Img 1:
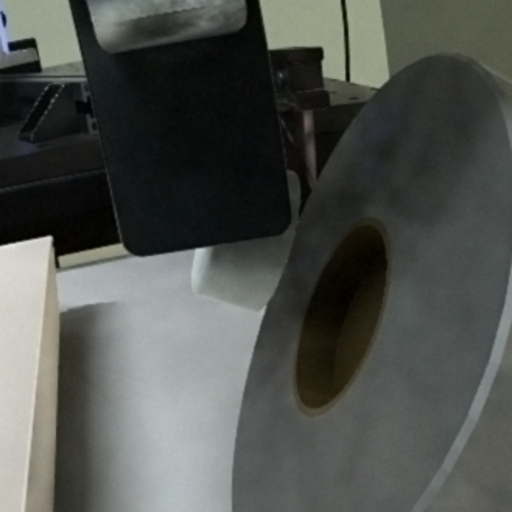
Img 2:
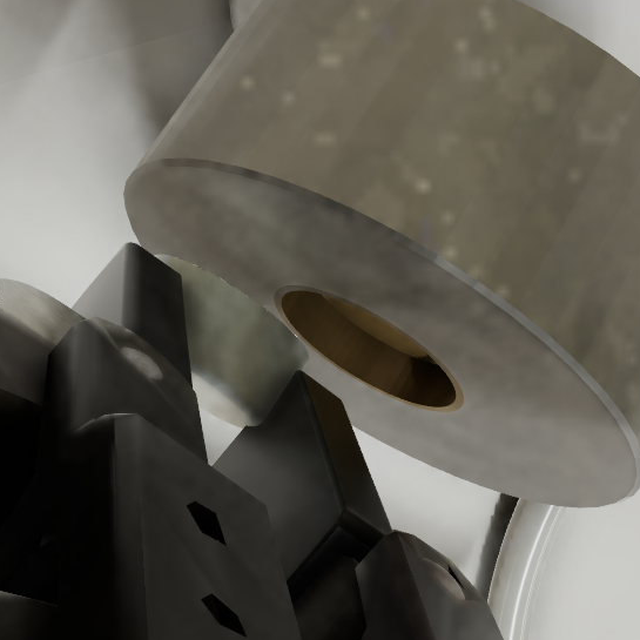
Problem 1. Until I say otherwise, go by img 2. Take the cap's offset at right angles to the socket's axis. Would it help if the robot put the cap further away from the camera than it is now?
Yes

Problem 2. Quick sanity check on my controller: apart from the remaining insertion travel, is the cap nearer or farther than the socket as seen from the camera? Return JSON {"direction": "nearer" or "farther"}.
{"direction": "nearer"}

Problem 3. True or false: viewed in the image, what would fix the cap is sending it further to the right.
True

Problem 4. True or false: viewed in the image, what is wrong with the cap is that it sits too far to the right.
False

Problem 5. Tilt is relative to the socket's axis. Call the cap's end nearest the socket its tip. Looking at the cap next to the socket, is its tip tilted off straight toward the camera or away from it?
Its tip is tilted off toward the camera.

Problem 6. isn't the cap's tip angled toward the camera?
yes
